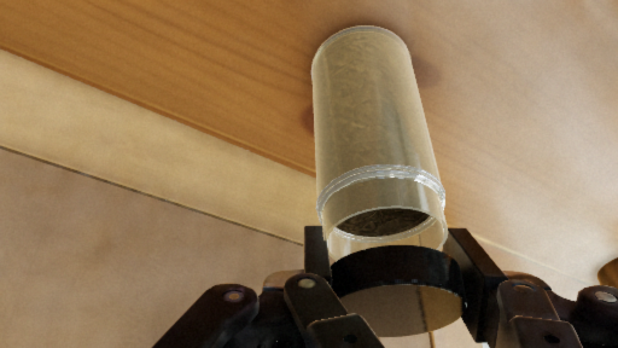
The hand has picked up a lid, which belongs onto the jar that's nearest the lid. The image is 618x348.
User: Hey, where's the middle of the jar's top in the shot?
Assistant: (385, 240)

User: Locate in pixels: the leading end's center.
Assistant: (390, 278)

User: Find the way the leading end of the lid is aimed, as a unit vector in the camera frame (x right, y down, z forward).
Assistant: [0.00, -0.79, 0.62]

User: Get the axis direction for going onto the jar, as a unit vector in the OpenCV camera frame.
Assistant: [-0.02, -0.78, 0.62]

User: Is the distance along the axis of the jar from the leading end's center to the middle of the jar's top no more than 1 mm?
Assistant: no

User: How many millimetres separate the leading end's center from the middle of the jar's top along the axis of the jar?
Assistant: 8 mm

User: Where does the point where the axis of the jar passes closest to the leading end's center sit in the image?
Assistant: (388, 262)

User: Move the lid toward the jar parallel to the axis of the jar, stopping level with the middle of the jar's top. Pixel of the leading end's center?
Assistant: (387, 256)

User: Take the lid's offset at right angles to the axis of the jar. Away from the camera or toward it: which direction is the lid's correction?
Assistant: Toward the camera.
